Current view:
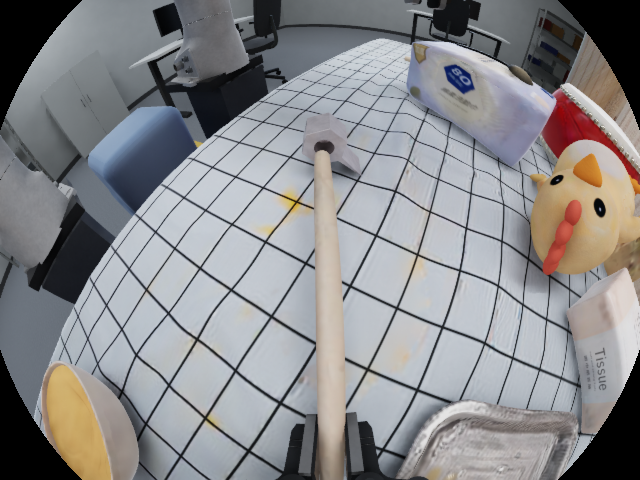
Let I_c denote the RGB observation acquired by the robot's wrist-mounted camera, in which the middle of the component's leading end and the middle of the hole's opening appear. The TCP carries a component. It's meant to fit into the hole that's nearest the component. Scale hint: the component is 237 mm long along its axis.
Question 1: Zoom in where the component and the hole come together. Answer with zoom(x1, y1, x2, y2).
zoom(270, 90, 370, 190)
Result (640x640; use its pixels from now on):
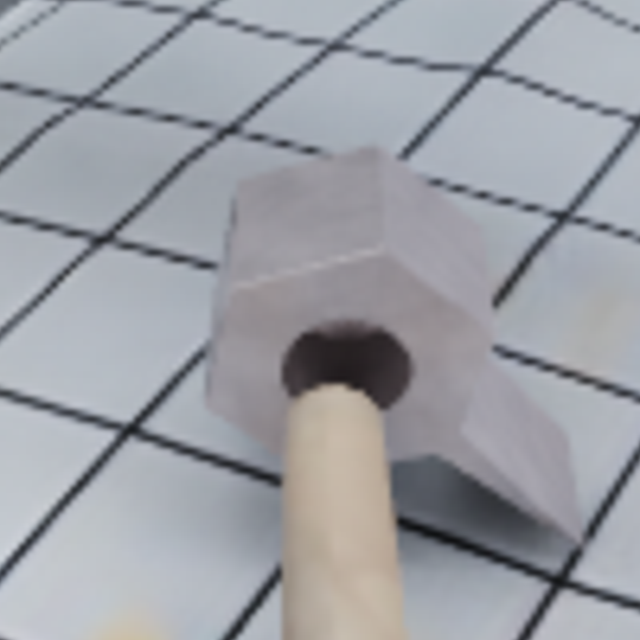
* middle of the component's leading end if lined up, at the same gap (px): (348, 441)
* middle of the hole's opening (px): (347, 372)
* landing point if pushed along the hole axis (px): (332, 348)
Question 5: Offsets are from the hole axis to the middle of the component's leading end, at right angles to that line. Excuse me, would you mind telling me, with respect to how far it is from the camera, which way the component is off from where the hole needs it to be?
Too near the camera
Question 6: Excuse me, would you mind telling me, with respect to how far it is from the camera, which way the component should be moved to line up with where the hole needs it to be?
Farther from the camera
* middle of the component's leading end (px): (333, 416)
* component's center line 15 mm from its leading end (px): (336, 496)
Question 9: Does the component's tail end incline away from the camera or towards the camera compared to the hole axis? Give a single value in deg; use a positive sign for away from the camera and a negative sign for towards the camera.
0.1
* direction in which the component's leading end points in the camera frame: [-0.02, -0.87, 0.49]
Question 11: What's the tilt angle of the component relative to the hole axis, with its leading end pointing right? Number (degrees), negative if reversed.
-1.3
